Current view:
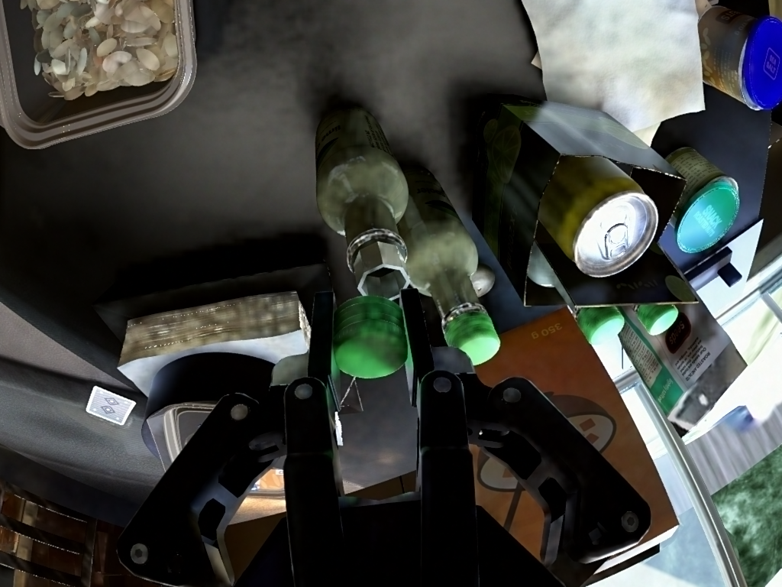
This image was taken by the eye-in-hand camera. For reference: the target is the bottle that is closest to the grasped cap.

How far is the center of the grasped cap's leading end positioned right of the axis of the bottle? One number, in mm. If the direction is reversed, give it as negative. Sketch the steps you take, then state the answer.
Leading end at (368, 319), bottle at (384, 284)
Gap along the axis ≈ 17.0 mm
Pushed straight on, it lands at (362, 286)
Its miss has a component of 21.7 px left
Scale that way ≈ 2.61 px/mm
Offset = 21.7 / 2.61 = 8.3 mm
=> -8.3
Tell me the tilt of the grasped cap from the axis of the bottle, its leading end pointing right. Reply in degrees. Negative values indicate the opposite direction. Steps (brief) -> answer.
Leading end at (368, 319)
10 mm back along its center line: (369, 340)
If it were straight, that would be at (372, 341)
The difference has a component of 2.8 px left
At about 2.99 px/mm, that's 2.8 / 2.99 = 0.9 mm
Its back end leans asin(0.9 / 10) = 5° that way, so its leading end points right
=> 5
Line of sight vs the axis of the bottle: 44 degrees
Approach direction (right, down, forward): [-0.18, -0.69, 0.71]
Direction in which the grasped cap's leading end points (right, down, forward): [-0.08, -0.68, 0.73]
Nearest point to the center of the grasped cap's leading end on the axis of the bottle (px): (392, 316)
